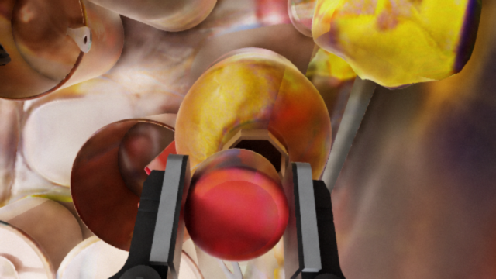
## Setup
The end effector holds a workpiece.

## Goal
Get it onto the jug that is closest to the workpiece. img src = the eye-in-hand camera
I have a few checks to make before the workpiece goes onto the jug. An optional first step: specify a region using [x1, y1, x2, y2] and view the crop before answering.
[140, 79, 340, 279]
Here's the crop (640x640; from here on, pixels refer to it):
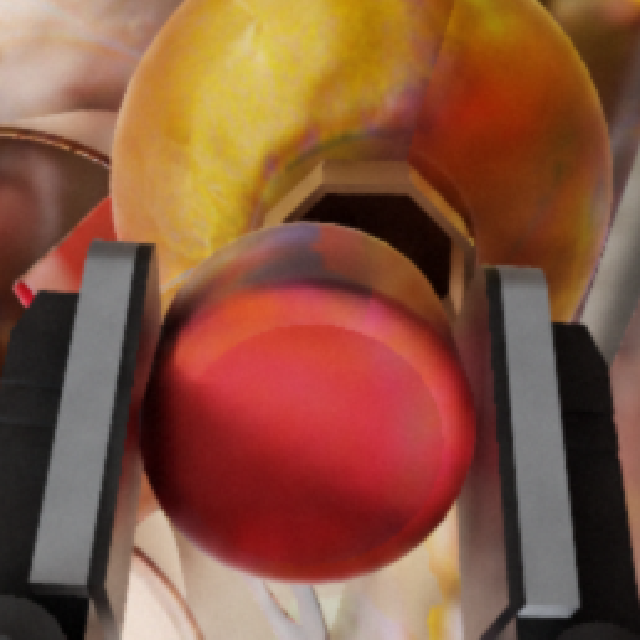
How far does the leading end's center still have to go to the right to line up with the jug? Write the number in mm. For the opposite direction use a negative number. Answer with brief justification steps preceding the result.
Leading end at (305, 358), jug at (366, 289)
Gap along the axis ≈ 10.8 mm
Pushed straight on, it lands at (308, 329)
Its miss has a component of 57.3 px to the left
Scale that way ≈ 7.65 px/mm
Offset = 57.3 / 7.65 = 7.5 mm
Final answer: 7.5
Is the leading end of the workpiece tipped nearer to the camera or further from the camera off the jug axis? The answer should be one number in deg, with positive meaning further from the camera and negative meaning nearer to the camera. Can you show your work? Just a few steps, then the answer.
Leading end at (305, 358)
20 mm back along its center line: (310, 439)
If it were straight, that would be at (299, 425)
The difference has a component of 14.0 px further from the camera
At about 8.91 px/mm, that's 14.0 / 8.91 = 1.6 mm
Its back end leans asin(1.6 / 20) = 5° that way, so its leading end points nearer to the camera
Final answer: -5
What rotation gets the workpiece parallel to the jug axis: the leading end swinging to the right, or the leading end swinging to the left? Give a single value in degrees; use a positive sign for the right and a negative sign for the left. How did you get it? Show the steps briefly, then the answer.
Leading end at (305, 358)
20 mm back along its center line: (310, 439)
If it were straight, that would be at (299, 425)
The difference has a component of 11.9 px to the right
At about 9.54 px/mm, that's 11.9 / 9.54 = 1.2 mm
Its back end leans asin(1.2 / 20) = 3° that way, so its leading end points to the left
Final answer: 3
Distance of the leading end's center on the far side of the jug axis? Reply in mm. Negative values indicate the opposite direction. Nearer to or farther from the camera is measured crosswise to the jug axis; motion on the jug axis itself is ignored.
5.6
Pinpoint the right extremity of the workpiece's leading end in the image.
(451, 357)
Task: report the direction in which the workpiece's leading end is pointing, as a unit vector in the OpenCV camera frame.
[-0.06, -0.29, 0.96]
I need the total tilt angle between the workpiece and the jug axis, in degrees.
6°
